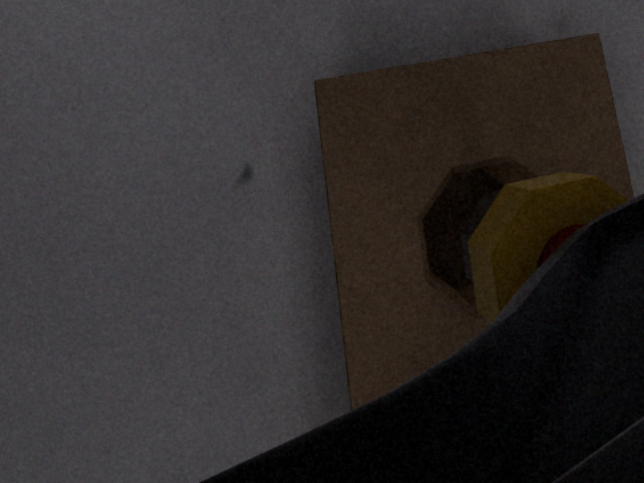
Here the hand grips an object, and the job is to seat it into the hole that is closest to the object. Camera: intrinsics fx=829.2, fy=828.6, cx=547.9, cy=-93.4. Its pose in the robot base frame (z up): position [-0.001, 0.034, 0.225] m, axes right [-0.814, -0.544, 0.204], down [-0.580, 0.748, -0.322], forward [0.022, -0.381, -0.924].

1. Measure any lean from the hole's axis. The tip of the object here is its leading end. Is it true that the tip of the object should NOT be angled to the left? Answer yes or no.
yes
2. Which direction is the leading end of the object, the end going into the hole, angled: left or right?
left
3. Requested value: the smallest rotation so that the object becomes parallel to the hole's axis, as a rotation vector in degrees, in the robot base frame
[0, 7, 0]
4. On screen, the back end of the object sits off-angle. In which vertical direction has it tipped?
Down
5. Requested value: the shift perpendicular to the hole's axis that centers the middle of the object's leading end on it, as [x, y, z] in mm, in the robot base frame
[-0.2, -0.3, 0.0]
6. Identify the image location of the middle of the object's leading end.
[513, 242]
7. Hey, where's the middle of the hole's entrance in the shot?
[492, 234]
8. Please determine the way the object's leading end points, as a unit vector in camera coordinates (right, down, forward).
[-0.31, 0.25, 0.92]
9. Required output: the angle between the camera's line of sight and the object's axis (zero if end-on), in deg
17
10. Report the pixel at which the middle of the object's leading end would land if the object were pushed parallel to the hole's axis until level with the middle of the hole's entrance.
[490, 235]
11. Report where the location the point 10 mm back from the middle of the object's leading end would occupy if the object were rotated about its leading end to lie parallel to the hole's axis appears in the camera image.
[524, 245]
